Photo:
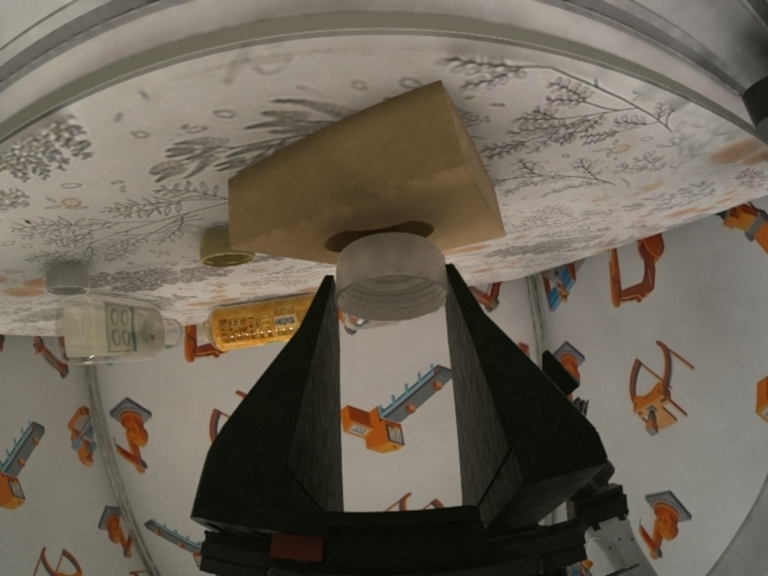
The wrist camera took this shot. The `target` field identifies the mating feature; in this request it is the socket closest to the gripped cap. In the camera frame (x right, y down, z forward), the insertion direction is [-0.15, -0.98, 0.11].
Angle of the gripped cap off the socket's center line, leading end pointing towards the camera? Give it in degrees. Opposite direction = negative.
-20
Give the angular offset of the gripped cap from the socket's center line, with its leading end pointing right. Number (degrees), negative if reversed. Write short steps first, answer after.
Leading end at [390, 261]
10 mm back along its center line: [391, 285]
If it were straight, that would be at [394, 287]
The difference has a component of 2.6 px left
At about 2.77 px/mm, that's 2.6 / 2.77 = 0.9 mm
Its back end leans asin(0.9 / 10) = 5° that way, so its leading end points right
So: 5
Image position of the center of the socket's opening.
[379, 238]
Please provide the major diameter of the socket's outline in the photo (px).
112
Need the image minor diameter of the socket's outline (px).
28
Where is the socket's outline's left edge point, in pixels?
[325, 248]
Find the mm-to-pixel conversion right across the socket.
2.7
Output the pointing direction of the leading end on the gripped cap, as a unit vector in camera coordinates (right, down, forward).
[-0.04, -0.90, 0.43]
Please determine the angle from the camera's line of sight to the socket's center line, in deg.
76
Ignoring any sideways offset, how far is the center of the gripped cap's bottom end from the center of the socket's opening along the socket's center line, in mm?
8.8 mm
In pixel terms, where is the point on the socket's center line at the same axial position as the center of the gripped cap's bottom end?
[383, 261]
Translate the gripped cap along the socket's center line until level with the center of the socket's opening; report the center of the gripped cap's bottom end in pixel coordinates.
[387, 238]
